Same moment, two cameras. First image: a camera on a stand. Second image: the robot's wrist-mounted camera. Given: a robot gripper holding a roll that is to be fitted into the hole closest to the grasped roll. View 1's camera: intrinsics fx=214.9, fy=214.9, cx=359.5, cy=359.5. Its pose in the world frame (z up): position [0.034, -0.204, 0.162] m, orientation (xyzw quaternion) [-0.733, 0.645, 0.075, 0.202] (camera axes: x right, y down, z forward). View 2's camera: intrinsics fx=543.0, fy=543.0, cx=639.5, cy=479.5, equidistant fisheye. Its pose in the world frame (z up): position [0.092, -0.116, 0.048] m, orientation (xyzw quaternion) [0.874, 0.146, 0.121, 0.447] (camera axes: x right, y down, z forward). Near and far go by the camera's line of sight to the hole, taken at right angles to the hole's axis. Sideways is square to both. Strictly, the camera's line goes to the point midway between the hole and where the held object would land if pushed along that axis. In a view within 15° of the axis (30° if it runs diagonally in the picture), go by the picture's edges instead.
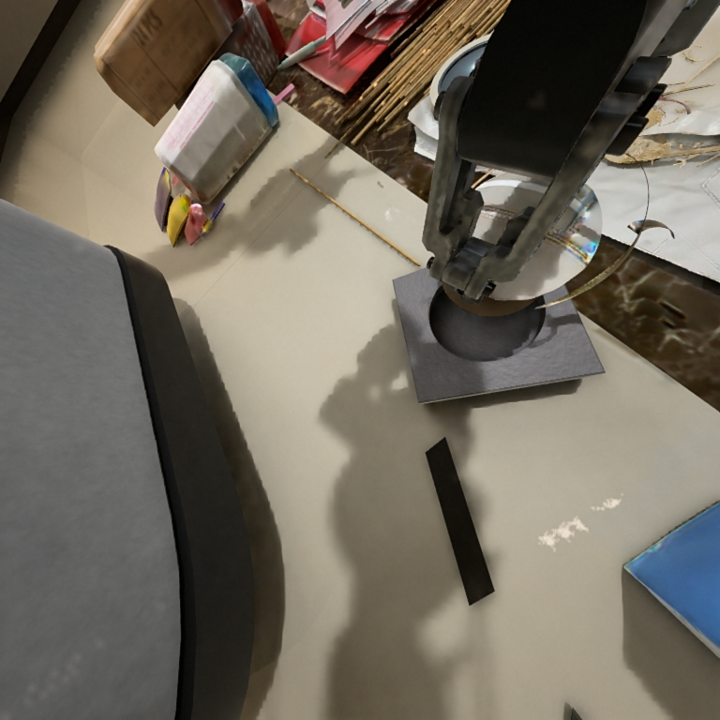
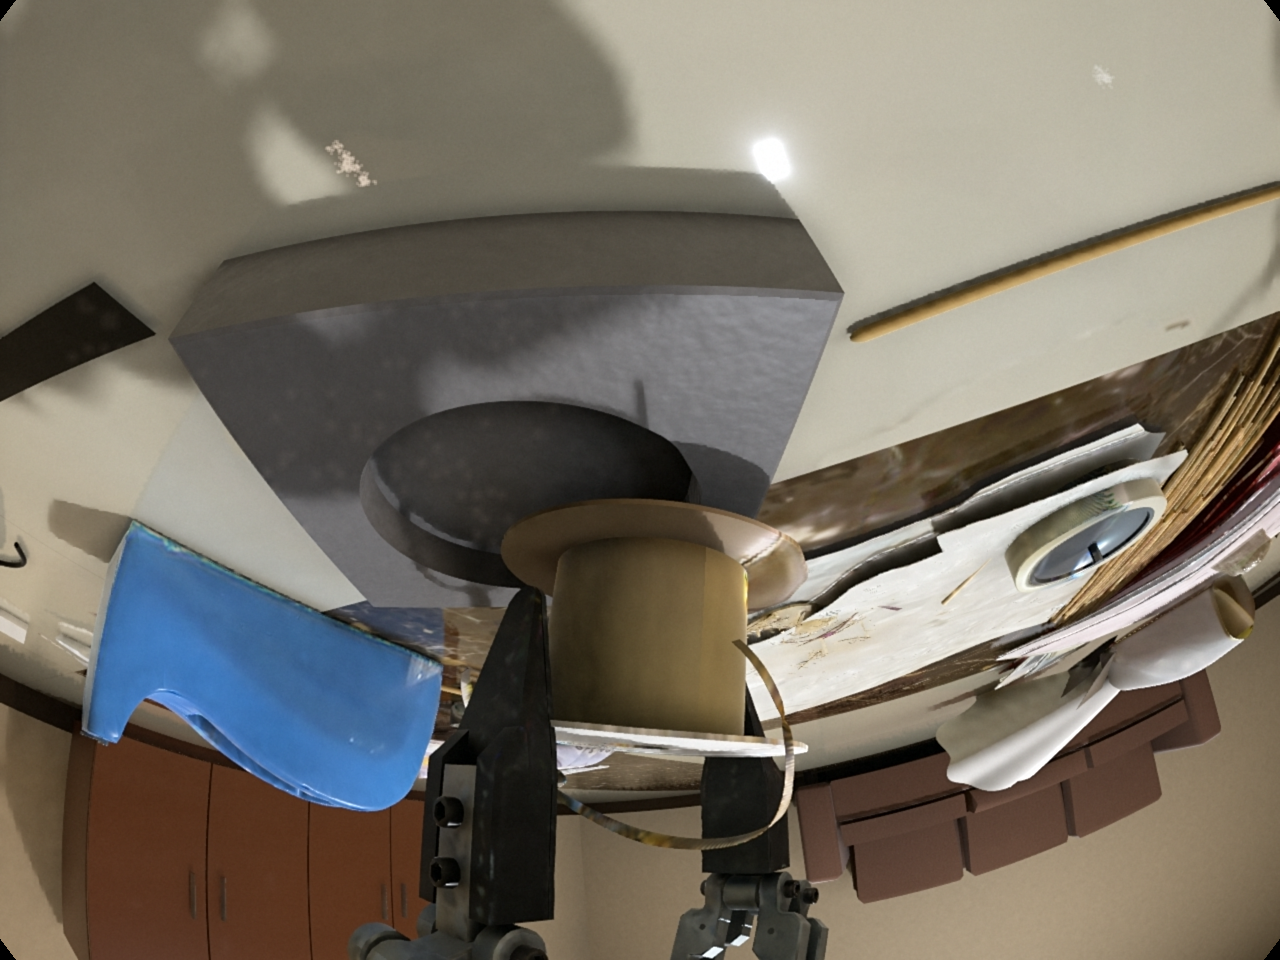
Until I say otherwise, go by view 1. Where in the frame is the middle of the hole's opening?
(482, 311)
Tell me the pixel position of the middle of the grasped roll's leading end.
(493, 266)
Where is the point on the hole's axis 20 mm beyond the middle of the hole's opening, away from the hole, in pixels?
(486, 299)
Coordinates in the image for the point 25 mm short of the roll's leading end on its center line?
(506, 248)
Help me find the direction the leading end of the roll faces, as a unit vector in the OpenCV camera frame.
[0.27, 0.06, 0.96]
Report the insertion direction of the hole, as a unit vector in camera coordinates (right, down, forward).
[0.37, 0.20, 0.91]
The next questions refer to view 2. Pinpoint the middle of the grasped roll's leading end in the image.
(654, 573)
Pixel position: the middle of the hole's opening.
(531, 519)
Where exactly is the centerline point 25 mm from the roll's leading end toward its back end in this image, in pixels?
(646, 671)
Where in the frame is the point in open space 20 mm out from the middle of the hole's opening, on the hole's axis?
(529, 599)
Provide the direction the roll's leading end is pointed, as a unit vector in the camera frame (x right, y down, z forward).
[0.09, -0.85, 0.51]
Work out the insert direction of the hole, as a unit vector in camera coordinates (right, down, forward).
[-0.08, -0.82, 0.57]
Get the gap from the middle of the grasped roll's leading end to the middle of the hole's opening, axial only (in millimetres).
8.3
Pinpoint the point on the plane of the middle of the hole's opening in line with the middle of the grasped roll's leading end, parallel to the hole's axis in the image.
(651, 544)
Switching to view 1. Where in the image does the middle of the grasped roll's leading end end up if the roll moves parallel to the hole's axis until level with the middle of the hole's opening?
(491, 273)
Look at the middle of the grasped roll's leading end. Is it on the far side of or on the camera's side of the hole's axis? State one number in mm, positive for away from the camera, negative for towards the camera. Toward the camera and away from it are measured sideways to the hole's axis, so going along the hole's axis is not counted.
+32.4
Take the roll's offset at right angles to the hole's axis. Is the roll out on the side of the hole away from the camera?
Yes
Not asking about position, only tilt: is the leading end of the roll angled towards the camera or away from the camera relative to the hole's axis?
away
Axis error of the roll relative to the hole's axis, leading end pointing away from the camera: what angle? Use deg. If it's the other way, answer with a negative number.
+6
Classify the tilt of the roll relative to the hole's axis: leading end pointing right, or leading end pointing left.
left
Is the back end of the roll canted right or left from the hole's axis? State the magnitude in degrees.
9° right
